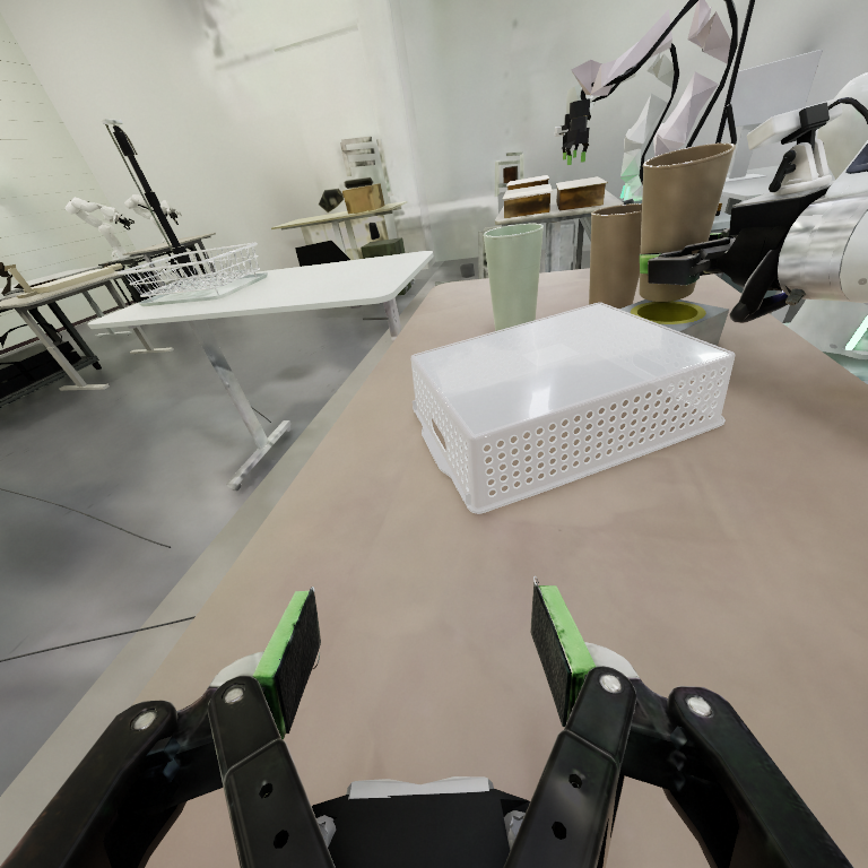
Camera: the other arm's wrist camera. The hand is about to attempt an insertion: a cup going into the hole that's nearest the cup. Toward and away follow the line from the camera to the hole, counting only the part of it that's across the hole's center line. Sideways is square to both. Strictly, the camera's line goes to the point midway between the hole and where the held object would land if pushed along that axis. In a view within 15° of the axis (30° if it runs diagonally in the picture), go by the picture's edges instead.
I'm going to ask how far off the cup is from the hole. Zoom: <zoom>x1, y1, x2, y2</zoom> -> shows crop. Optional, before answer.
<zoom>550, 100, 780, 330</zoom>
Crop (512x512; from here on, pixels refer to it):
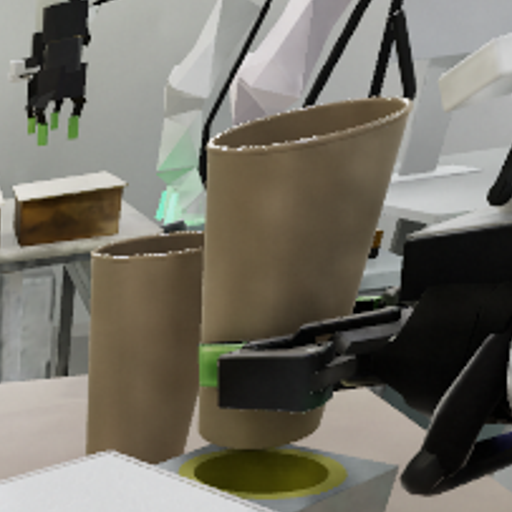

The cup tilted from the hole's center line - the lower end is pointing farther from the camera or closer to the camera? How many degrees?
6° farther

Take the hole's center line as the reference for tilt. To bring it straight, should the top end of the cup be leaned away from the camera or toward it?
Lean it 6 degrees away from the camera.
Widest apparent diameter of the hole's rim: 136 px
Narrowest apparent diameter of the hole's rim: 42 px
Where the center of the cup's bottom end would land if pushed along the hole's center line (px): (252, 449)
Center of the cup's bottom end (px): (257, 428)
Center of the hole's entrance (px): (259, 471)

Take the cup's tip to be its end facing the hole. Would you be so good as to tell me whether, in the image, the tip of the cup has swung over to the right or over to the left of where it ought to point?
It has swung 3° over to the right.
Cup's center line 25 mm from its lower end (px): (263, 388)
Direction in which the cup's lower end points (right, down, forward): [0.24, 0.74, 0.63]
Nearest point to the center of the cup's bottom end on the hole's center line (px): (264, 450)

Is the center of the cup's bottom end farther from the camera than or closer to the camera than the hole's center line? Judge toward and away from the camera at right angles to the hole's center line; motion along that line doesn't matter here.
Farther
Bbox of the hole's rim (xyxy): [194, 452, 329, 493]
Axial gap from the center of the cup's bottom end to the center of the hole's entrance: 13 mm

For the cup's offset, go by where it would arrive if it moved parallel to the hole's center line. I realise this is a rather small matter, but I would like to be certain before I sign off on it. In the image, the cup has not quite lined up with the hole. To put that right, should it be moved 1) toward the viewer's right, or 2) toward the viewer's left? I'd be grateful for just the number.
1

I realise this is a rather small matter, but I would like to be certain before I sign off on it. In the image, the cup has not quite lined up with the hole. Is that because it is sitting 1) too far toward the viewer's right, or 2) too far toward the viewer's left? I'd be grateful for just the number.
2
